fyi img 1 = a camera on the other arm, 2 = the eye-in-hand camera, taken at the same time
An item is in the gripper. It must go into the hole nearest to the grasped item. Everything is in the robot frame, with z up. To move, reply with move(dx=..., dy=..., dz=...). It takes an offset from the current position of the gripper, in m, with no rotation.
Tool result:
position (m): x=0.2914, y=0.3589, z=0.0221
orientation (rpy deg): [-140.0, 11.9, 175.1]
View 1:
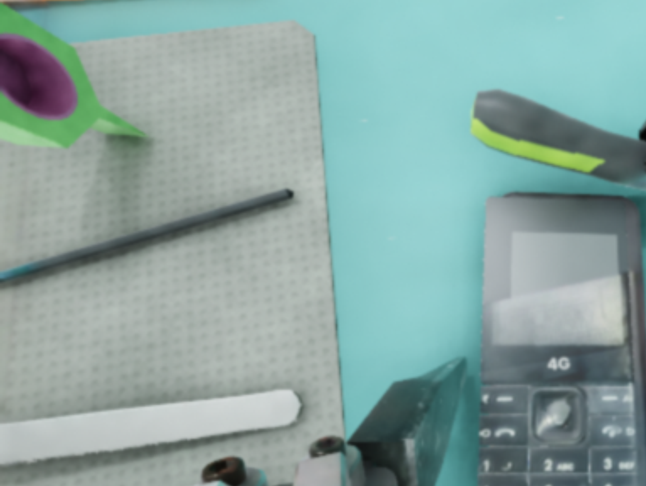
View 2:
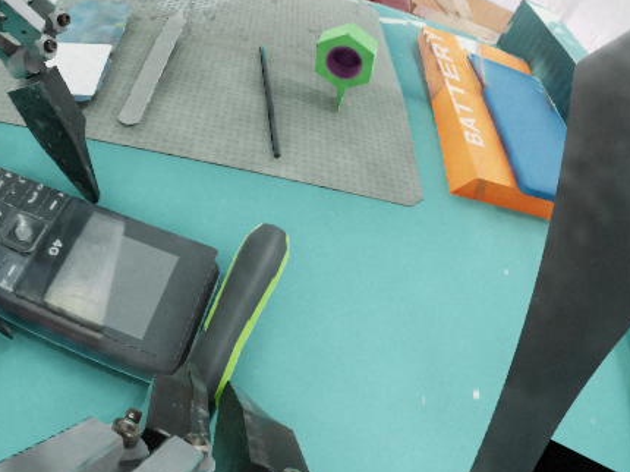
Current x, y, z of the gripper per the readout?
x=0.2914, y=0.3589, z=0.0221
